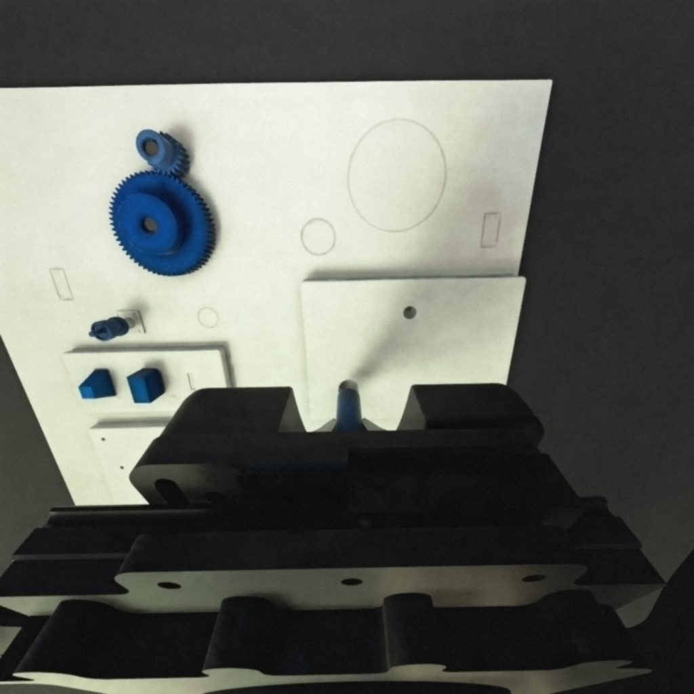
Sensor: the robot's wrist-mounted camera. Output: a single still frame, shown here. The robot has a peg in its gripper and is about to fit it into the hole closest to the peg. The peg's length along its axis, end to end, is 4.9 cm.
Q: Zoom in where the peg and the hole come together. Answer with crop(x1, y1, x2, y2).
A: crop(300, 360, 400, 460)
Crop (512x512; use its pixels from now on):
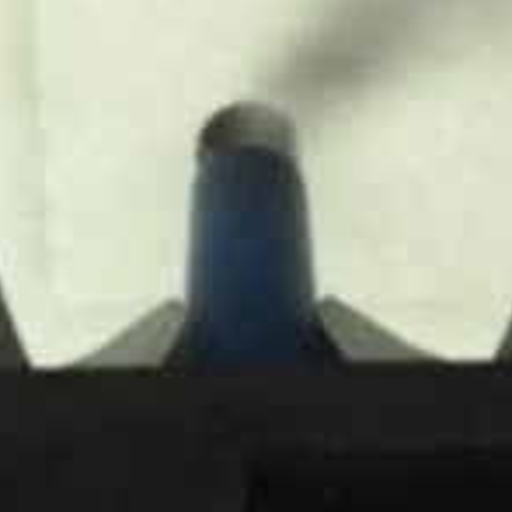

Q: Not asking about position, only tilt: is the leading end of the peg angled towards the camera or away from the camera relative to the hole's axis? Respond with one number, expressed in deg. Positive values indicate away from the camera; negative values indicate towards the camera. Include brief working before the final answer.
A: If it were straight, the peg would be seen about 29° from end-on
It's seen about 31° from end-on
Its rear end leans 31 - 29 = 2° away from the camera, so its leading end points towards the camera
Final answer: -2

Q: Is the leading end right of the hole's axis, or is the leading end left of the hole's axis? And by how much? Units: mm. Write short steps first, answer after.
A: Leading end at (249, 193), hole at (247, 154)
Gap along the axis ≈ 15.2 mm
Pushed straight in, it lands at (247, 142)
Its miss has a component of 0.7 px right
Scale that way ≈ 6.79 px/mm
Offset = 0.7 / 6.79 = 0.1 mm
Final answer: right, 0.1 mm

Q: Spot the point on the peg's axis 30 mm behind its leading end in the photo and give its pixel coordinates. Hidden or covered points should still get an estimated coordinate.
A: (251, 326)

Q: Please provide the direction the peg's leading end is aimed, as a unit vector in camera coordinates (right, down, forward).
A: [0.00, -0.34, 0.94]

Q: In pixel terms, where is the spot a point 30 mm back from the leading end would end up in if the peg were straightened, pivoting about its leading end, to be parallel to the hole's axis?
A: (252, 320)

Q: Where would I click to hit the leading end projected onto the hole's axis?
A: (248, 205)
